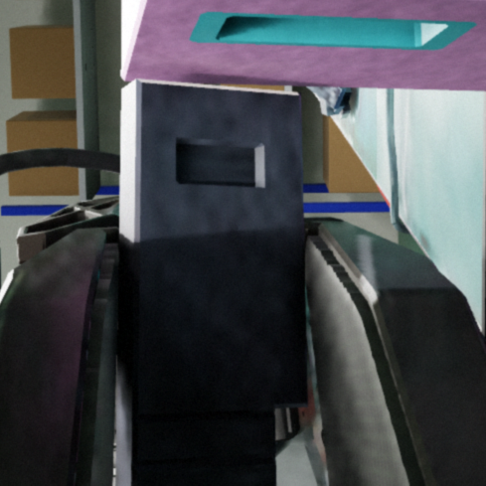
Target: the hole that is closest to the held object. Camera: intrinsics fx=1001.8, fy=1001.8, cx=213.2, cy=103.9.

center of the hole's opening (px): [329, 32]
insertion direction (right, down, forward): [-0.01, -0.98, 0.20]
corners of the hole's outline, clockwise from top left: [227, 15], [450, 24], [420, 47], [214, 40]

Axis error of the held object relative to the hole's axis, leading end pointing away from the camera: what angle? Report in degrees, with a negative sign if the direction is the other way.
0
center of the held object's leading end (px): [212, 90]
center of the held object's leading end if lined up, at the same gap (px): [330, 55]
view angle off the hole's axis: 74 deg

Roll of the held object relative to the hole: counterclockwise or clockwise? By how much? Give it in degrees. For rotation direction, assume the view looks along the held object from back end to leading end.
clockwise, 13 deg

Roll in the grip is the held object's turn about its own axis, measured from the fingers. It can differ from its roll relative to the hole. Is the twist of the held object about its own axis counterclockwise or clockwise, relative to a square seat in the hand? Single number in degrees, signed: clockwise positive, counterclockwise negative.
18
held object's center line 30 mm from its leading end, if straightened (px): [213, 377]

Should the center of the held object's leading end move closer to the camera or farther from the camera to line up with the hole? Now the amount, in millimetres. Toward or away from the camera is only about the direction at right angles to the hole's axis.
closer, 14.2 mm

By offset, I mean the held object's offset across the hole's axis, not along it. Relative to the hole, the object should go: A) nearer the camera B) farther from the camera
A
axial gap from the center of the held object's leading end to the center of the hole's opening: 2.3 mm
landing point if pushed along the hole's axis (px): [211, 70]

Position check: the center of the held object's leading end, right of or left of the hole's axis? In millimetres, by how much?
left, 11.9 mm

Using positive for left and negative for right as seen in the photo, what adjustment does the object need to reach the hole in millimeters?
-11.9 mm
